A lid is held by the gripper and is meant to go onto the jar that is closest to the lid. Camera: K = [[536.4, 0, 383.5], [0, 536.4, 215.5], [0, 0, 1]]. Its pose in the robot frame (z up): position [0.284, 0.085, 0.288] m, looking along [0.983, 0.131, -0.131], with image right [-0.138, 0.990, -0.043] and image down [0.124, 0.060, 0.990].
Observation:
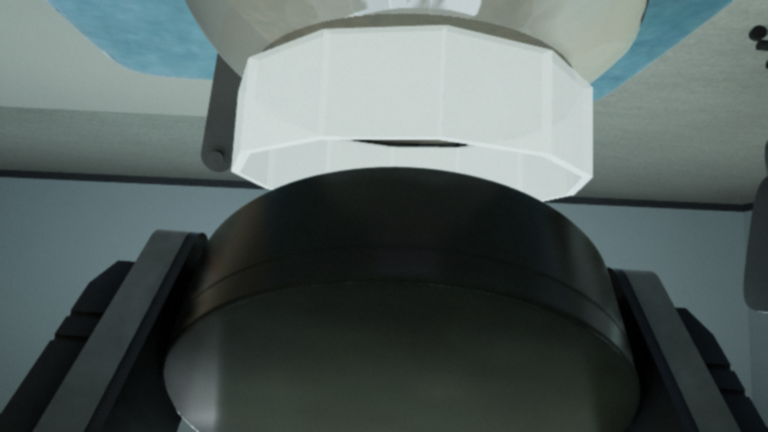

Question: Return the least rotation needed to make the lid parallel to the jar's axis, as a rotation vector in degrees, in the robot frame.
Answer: [-6, 36, 0]
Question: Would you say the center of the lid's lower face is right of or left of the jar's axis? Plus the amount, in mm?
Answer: 0.4 mm left
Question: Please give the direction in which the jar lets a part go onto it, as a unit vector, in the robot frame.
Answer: [0.00, 0.00, -1.00]
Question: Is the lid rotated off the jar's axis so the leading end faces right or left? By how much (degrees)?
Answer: 0 degrees
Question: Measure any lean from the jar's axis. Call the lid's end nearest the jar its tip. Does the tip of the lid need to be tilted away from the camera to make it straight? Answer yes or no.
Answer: no
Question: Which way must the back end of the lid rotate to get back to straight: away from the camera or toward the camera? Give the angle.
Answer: Away from the camera, 36°
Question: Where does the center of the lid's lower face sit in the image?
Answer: (399, 316)
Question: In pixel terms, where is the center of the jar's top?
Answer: (407, 184)
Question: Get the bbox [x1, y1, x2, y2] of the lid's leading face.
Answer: [197, 164, 610, 403]
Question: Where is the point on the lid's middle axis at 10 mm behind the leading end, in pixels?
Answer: (397, 372)
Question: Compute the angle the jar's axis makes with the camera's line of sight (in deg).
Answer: 79
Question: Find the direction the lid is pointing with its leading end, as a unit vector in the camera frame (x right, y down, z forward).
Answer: [0.05, -0.72, 0.69]
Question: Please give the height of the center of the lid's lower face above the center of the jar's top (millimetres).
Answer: 21.9
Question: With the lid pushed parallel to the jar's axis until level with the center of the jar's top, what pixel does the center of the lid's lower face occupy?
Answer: (404, 184)
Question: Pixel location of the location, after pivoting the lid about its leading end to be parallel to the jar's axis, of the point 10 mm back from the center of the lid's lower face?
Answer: (397, 379)
